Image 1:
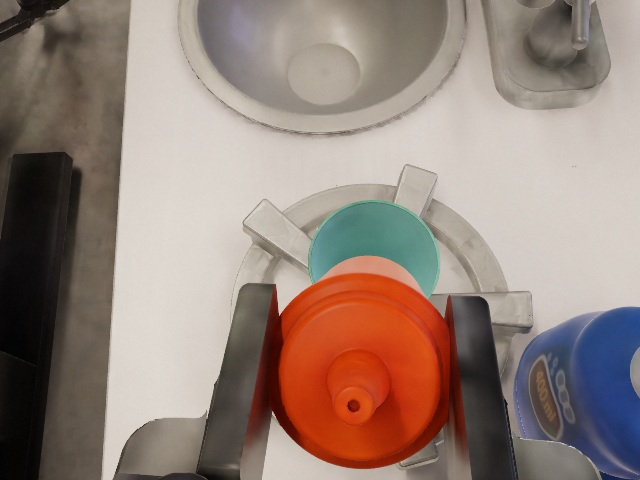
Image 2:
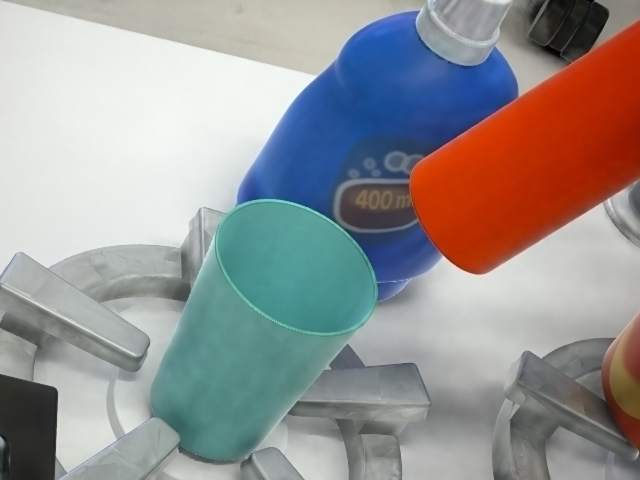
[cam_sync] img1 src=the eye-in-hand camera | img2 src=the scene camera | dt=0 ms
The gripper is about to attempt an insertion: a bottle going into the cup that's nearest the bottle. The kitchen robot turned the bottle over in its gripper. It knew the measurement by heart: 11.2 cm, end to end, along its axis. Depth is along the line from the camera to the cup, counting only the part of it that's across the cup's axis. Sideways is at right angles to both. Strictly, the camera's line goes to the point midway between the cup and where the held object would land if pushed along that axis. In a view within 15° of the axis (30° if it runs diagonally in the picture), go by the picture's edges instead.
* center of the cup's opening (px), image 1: (373,260)
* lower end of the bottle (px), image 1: (368,313)
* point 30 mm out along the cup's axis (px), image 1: (378,229)
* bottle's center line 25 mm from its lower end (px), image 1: (366,324)
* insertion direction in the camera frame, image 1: [0.03, 0.36, 0.93]
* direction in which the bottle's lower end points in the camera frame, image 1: [0.09, -0.01, 1.00]
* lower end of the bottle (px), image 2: (451,218)
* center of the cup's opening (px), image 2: (297,265)
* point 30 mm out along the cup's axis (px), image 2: (341,193)
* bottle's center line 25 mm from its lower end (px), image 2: (522,173)
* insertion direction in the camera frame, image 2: [-0.40, 0.65, 0.65]
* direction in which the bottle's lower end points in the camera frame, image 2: [-0.72, 0.47, 0.52]
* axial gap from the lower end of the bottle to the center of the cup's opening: 35.0 mm
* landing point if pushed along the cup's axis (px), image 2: (396,301)
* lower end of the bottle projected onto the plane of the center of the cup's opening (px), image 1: (364,339)
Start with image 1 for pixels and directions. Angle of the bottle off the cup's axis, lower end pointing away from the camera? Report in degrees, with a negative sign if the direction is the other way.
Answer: +22
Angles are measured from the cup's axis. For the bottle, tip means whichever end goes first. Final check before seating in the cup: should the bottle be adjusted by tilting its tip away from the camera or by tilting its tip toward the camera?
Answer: It should be adjusted by tilting its tip 22° toward the camera.
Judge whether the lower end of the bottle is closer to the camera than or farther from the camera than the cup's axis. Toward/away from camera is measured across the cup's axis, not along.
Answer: closer
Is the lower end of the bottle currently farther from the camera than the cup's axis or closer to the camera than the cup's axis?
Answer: closer
